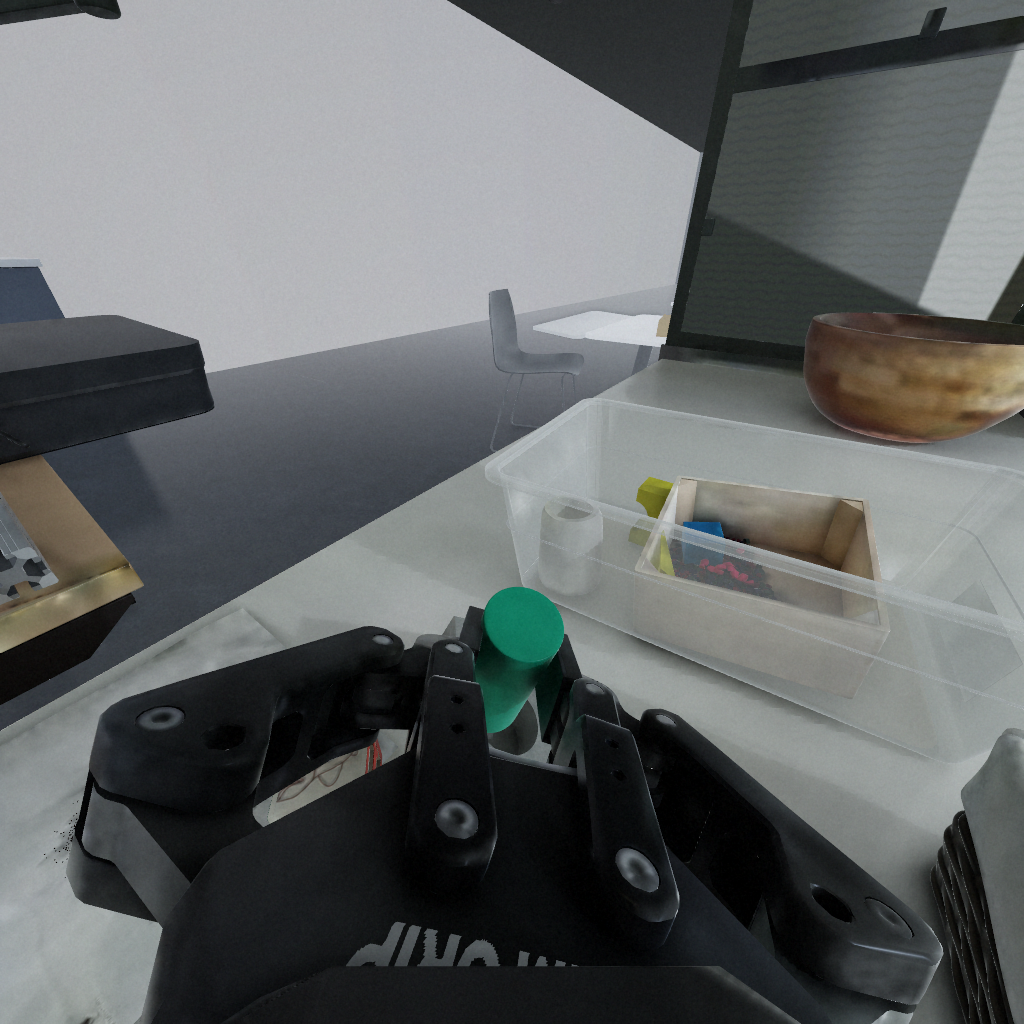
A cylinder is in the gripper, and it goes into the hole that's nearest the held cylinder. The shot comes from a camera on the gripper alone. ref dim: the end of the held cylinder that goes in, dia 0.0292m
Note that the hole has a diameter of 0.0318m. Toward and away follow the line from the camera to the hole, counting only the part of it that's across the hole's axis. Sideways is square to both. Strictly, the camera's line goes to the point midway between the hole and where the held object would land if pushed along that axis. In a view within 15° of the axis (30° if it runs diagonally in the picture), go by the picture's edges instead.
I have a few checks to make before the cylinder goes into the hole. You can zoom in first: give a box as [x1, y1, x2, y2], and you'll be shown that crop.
[410, 590, 660, 840]
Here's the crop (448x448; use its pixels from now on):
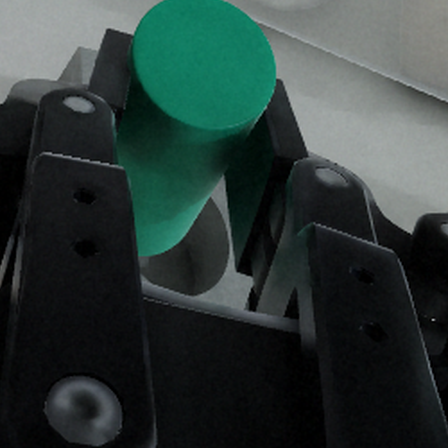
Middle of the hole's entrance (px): [174, 228]
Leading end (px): [139, 192]
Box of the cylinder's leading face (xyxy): [81, 135, 196, 257]
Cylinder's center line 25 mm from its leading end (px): [163, 145]
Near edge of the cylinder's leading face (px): [100, 239]
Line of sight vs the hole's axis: 40°
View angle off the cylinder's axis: 25°
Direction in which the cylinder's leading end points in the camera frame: [-0.25, 0.71, 0.66]
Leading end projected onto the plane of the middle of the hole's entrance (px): [126, 208]
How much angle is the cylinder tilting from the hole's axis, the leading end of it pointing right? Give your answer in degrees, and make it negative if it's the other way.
5
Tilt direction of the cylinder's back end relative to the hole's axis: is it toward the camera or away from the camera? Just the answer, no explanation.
Toward
